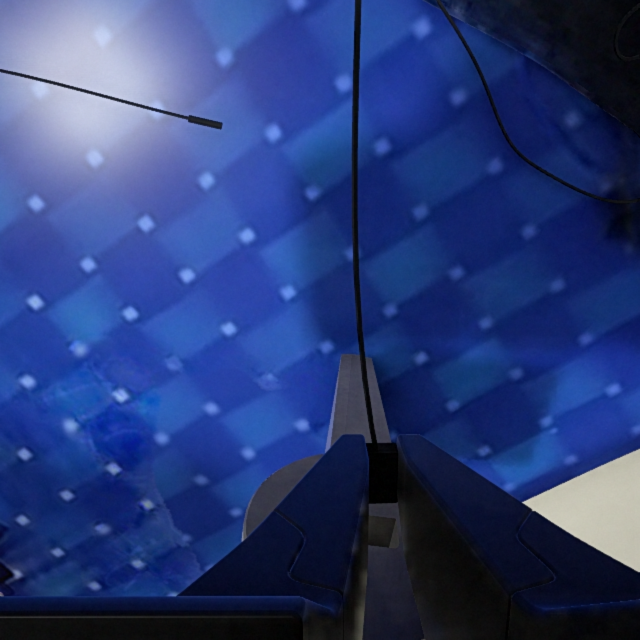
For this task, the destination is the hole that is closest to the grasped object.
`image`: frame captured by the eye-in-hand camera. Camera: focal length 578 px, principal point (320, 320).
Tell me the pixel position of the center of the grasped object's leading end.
(380, 499)
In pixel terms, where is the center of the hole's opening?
(367, 529)
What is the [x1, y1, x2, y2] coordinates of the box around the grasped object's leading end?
[360, 493, 400, 505]
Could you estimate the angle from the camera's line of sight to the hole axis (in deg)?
47 deg
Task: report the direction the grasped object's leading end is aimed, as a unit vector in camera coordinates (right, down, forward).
[0.02, 0.94, 0.33]
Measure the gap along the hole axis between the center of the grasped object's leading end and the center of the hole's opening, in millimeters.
16.0 mm
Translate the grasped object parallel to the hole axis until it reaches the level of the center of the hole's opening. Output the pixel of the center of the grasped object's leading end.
(365, 562)
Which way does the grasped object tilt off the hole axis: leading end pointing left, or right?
right
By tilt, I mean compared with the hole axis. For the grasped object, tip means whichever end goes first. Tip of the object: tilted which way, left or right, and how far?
10° to the right
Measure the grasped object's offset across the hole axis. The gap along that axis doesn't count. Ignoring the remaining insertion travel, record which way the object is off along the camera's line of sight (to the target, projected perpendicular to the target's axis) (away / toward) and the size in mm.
Toward, 8.7 mm
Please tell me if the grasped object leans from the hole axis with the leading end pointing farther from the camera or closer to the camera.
closer
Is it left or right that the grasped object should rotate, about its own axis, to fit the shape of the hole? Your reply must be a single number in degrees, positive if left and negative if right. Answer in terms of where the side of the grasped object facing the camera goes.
2
